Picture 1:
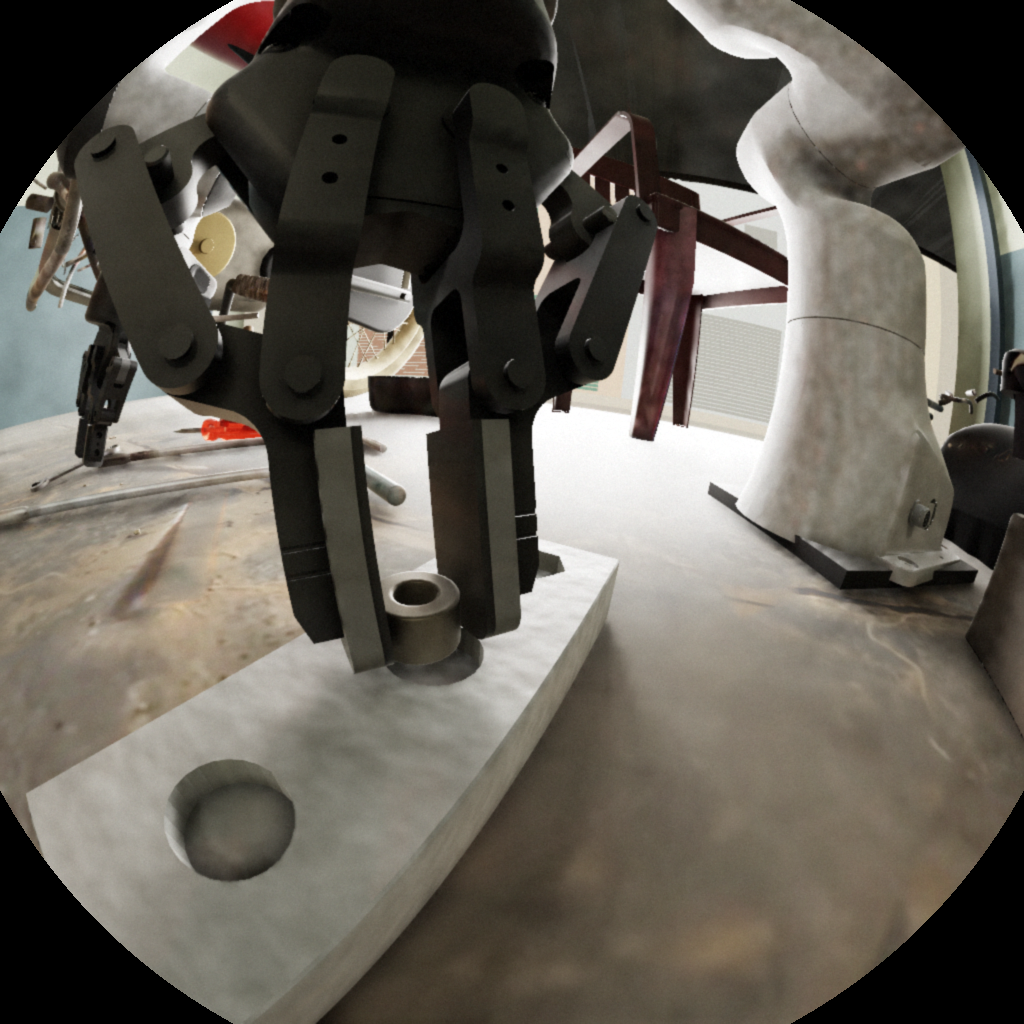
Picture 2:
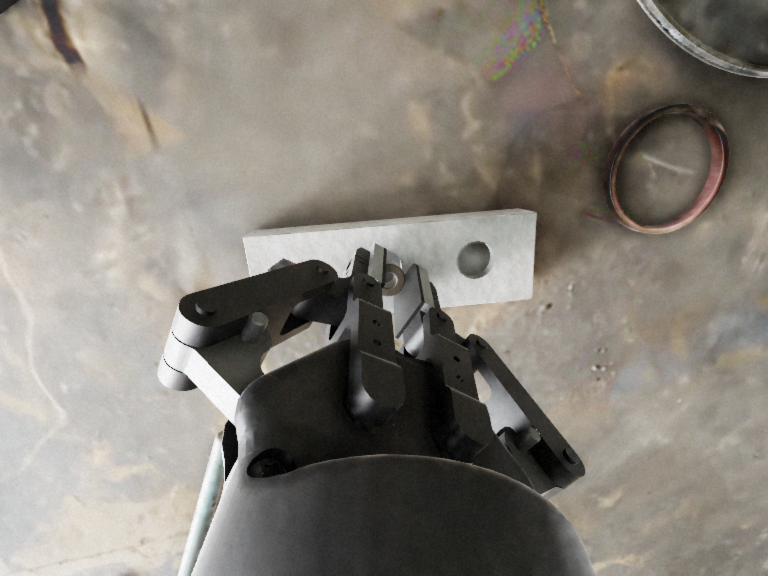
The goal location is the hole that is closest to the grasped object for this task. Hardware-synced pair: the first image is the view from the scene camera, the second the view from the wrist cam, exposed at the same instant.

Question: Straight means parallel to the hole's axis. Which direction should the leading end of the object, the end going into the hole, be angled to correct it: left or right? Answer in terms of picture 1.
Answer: left

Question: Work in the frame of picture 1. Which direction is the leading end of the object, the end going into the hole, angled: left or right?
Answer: right

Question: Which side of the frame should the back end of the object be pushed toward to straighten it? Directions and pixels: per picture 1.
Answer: Right

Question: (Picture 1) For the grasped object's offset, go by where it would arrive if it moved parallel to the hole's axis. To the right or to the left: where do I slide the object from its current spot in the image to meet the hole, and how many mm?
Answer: To the right, 2.9 mm

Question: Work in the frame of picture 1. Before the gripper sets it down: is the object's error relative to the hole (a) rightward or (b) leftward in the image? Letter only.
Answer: b
